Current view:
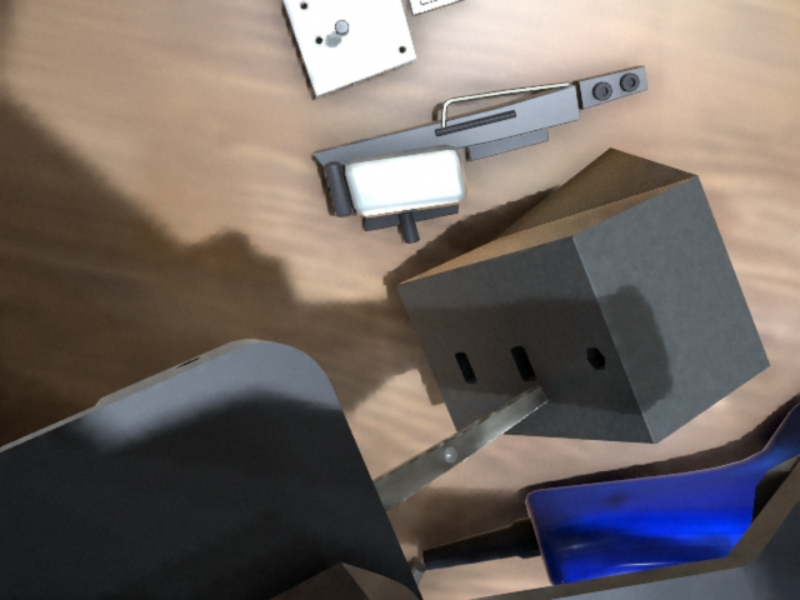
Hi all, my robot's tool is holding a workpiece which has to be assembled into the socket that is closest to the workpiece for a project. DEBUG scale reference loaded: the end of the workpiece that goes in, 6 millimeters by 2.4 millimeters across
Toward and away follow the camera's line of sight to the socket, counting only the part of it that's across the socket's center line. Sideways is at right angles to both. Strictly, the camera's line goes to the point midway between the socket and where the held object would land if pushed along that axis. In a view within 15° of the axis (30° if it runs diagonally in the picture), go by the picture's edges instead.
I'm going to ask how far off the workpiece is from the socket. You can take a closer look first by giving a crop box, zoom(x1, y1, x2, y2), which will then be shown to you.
zoom(470, 310, 630, 470)
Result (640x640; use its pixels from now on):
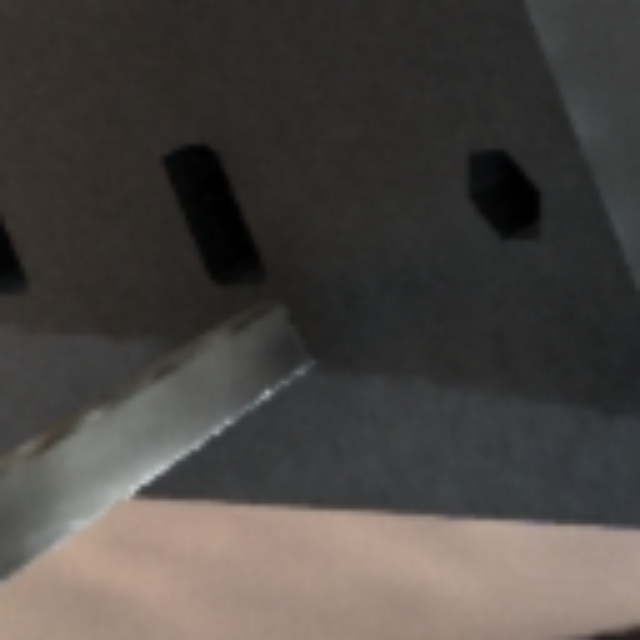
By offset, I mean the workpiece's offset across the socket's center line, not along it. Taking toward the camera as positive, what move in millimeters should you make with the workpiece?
-2.9 mm
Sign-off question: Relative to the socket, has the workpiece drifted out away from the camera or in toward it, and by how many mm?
In toward the camera, 2.9 mm
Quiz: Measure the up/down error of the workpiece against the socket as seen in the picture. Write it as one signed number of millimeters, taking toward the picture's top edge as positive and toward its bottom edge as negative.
-8.8 mm
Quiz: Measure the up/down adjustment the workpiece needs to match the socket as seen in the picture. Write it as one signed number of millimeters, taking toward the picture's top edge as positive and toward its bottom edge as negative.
+8.8 mm
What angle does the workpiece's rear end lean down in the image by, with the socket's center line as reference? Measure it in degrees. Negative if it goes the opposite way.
1
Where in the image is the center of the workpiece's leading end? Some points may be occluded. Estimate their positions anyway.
(292, 329)
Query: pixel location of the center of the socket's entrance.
(213, 216)
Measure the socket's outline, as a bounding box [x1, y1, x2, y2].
[156, 143, 271, 286]
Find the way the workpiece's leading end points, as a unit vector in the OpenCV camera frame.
[0.79, -0.39, 0.47]
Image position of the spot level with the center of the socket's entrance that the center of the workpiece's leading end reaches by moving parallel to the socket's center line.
(304, 322)
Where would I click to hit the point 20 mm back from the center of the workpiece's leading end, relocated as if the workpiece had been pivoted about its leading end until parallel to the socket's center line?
(56, 468)
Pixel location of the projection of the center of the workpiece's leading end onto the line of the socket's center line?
(201, 222)
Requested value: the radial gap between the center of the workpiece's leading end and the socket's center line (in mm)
9.3 mm
